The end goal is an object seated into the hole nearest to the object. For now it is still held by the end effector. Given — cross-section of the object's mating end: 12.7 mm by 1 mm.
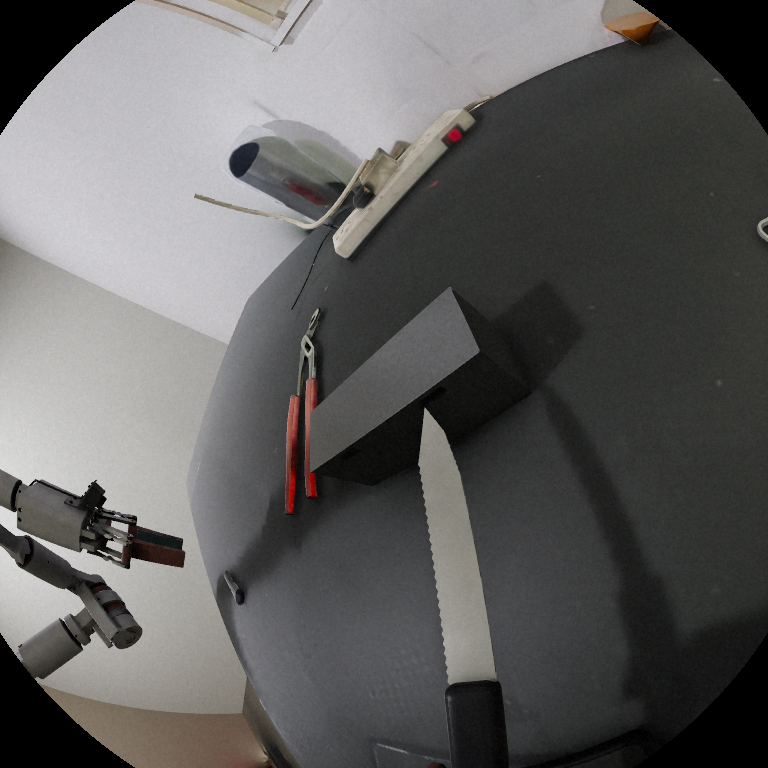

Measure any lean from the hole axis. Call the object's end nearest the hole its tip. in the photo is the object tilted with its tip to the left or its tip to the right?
right

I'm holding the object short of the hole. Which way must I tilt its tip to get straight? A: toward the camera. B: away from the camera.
A

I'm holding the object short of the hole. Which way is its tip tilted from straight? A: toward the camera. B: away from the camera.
B

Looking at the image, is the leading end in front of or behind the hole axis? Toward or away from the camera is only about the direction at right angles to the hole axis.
In front

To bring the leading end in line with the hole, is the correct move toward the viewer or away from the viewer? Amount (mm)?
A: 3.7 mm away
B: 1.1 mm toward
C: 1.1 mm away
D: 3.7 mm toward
A

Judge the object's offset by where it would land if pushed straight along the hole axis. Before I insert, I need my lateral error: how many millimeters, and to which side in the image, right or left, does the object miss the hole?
3.0 mm, left

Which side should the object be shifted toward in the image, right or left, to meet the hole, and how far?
Right, 3.0 mm

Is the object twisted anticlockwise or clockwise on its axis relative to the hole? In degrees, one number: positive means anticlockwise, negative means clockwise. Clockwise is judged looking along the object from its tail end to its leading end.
-14.6

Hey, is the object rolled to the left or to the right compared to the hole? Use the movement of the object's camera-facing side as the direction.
Right

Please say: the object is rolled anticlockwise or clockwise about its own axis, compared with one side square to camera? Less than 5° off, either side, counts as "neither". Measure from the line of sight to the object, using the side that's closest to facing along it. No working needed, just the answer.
Anticlockwise
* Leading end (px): [425, 407]
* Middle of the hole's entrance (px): [430, 399]
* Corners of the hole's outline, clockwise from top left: [411, 407], [440, 386], [449, 391], [420, 411]
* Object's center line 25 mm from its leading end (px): [435, 458]
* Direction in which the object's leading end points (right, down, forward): [-0.08, -0.74, 0.67]
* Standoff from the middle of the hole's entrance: 6.2 mm
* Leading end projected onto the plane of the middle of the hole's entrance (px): [422, 396]
